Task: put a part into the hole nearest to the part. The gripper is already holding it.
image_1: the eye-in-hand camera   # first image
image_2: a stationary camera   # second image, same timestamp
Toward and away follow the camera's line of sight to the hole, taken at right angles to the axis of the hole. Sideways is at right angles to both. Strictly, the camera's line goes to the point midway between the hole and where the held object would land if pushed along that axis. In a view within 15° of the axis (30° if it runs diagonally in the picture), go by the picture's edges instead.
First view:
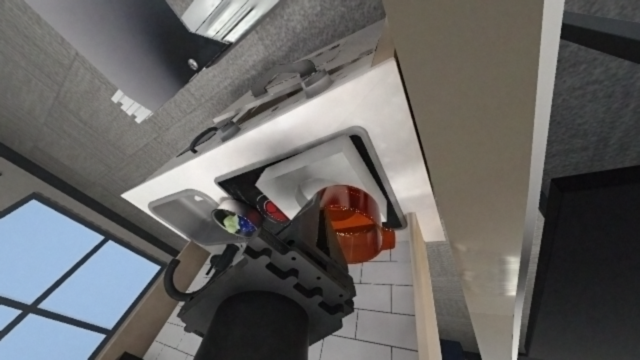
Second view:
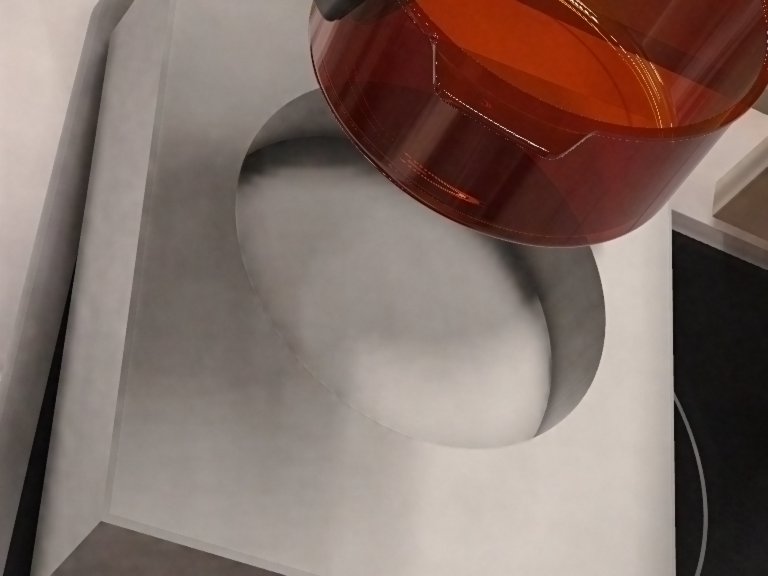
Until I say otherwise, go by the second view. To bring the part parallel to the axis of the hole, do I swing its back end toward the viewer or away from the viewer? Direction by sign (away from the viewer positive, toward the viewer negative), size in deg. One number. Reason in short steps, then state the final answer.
If it were straight, the part would be seen about 47° from end-on
It's seen about 50° from end-on
Its back end leans 50 - 47 = 3° away from the viewer, so its leading end points toward the viewer
Answer: -3
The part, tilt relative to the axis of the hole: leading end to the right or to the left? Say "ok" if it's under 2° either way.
right
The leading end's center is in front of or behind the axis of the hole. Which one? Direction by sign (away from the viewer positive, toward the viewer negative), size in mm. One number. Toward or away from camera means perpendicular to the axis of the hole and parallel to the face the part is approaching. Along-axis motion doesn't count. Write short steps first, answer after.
The second view: leading end at [492, 94], hole at [426, 259]
The first view: leading end at [343, 211], hole at [325, 201]
Let g be the gap along the axis, d the offset away from the second view's camera, and s the offset to the right in the second view
s ≈ -12.9 mm
In the second view it looks 32.4 mm out along the axis: 0.68 g + 0.73 d + 0.01 s = 32.4
In the first view it looks 22.9 mm across the axis (right is positive): 0.98 d + 0.19 s = 22.9
Solving: g = 20.1 mm, d = 25.9 mm
Answer: 25.9
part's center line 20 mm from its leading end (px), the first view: [341, 224]
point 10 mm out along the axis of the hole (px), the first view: [323, 208]
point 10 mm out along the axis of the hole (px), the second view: [451, 233]
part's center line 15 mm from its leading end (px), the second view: [524, 44]
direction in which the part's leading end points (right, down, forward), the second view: [-0.38, 0.60, 0.71]
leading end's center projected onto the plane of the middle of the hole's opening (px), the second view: [443, 147]
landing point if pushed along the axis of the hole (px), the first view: [346, 198]
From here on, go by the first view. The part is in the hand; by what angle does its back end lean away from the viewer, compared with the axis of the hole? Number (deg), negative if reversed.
-8
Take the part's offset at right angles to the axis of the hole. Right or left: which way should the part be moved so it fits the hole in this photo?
left
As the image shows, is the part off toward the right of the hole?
Yes
